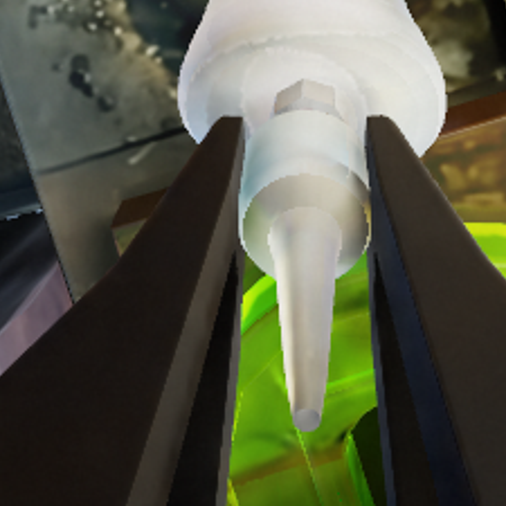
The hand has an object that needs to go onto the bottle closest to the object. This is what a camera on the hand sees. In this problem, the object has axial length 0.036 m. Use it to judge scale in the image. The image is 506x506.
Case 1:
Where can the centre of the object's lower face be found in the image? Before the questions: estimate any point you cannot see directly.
x=304, y=168

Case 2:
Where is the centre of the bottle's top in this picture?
x=308, y=139

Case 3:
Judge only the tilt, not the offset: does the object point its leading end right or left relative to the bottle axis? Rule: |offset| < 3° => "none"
none

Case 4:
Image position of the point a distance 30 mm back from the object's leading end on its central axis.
x=306, y=368

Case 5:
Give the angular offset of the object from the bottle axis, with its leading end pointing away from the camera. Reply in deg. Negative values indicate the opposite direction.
-10

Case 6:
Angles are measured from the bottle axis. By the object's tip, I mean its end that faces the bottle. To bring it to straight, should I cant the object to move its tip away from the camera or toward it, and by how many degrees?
Tip away from the camera, 10°

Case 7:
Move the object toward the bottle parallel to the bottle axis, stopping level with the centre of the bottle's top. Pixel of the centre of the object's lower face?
x=305, y=120

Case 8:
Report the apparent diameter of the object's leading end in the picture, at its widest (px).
128 px

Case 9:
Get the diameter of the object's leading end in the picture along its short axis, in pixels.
115 px

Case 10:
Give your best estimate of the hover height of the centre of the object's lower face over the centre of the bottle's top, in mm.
16 mm

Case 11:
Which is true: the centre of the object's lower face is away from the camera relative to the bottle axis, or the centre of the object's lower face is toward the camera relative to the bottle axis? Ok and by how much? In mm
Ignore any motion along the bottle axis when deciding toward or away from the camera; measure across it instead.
toward, 3 mm

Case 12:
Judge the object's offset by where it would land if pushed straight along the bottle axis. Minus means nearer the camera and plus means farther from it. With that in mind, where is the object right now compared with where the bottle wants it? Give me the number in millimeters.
-3 mm

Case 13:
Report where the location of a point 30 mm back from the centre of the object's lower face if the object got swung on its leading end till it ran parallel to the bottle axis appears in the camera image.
x=303, y=315

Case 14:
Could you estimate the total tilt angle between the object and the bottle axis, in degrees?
10°
